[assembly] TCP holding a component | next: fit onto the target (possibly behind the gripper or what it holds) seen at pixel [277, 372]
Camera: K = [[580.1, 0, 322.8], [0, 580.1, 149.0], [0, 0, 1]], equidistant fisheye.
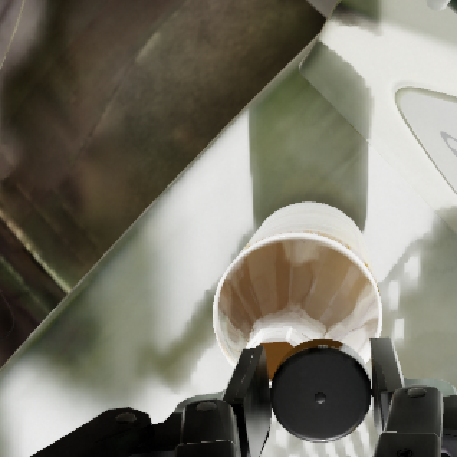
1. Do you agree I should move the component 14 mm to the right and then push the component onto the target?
Not yet. That move goes the wrong way. Swing the component's rear end 2.6° to the right and 9.3° away from the viewer, pivoting on its leading end. Move the component 14 mm to the left. Then guide it straight on.
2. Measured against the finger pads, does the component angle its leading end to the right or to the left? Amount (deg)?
Right, 1.2°
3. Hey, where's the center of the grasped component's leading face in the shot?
(321, 385)
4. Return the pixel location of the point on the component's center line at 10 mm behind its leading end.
(320, 394)
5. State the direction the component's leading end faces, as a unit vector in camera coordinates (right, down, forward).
[0.05, 0.14, 0.99]
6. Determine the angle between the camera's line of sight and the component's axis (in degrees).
15.8°
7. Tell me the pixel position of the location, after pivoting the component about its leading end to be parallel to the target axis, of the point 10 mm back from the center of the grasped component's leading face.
(320, 399)
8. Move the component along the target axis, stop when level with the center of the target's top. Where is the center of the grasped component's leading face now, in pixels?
(322, 381)
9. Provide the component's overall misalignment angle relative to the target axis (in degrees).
9.6°
